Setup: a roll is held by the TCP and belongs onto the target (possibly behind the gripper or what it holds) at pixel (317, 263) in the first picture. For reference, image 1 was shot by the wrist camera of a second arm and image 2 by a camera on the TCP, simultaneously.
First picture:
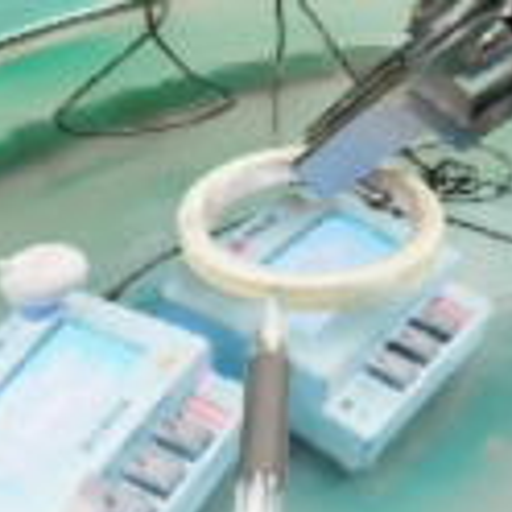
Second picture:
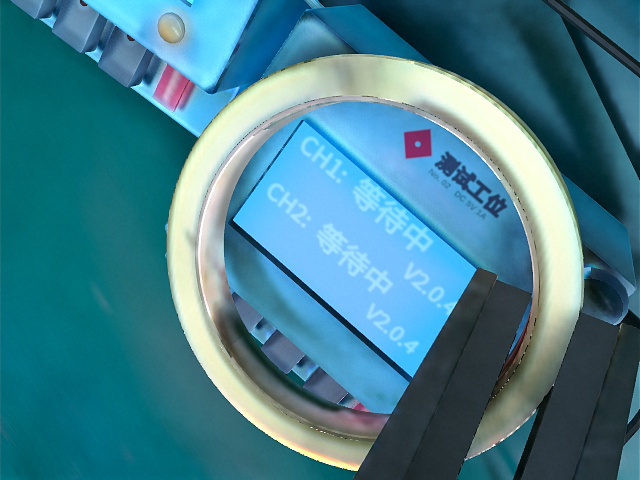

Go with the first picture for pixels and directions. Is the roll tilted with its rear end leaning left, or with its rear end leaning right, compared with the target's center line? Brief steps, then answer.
Leading end at (310, 231)
10 mm back along its center line: (309, 211)
If it were straight, that would be at (313, 212)
The difference has a component of 3.3 px left
At about 2.8 px/mm, that's 3.3 / 2.8 = 1.2 mm
Its rear end leans asin(1.2 / 10) = 7° that way, so its leading end points right
So: Left
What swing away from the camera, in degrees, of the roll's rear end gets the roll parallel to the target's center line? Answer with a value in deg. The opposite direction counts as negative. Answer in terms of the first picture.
1
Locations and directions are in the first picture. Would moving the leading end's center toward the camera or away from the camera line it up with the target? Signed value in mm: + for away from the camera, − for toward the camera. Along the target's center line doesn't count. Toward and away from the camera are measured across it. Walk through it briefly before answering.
The first picture: leading end at (310, 231), target at (317, 263)
The second picture: leading end at (367, 264), target at (372, 256)
Let g be the gap along the axis, d the offset away from the first picture's camera, and s the offset to the right in the first picture
s ≈ -4.2 mm
In the first picture it looks 12.5 mm out along the axis: 0.77 g + 0.64 d + 0.01 s = 12.5
In the second picture it looks 0.3 mm across the axis (right is positive): 0.9 d + 0.44 s = 0.3
Solving: g = 14.3 mm, d = 2.4 mm
So: -2.4
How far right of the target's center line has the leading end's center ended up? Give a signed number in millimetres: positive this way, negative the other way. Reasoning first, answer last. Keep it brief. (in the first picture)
Leading end at (310, 231), target at (317, 263)
Gap along the axis ≈ 14.3 mm
Pushed straight on, it lands at (306, 258)
Its miss has a component of 11.1 px left
Scale that way ≈ 2.62 px/mm
Offset = 11.1 / 2.62 = 4.2 mm
So: -4.2
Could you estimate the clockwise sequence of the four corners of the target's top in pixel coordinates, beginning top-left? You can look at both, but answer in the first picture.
(154, 292), (308, 179), (462, 251), (327, 380)
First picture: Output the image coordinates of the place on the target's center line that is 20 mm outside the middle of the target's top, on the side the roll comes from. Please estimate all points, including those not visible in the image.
(323, 225)
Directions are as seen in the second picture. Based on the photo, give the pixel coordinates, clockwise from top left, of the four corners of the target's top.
(305, 7), (639, 291), (427, 464), (161, 228)
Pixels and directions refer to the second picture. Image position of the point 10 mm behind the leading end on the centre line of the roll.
(354, 275)
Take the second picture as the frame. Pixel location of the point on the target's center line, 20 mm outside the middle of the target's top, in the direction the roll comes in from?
(347, 286)
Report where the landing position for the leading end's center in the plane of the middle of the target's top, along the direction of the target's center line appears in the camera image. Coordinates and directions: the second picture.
(383, 243)
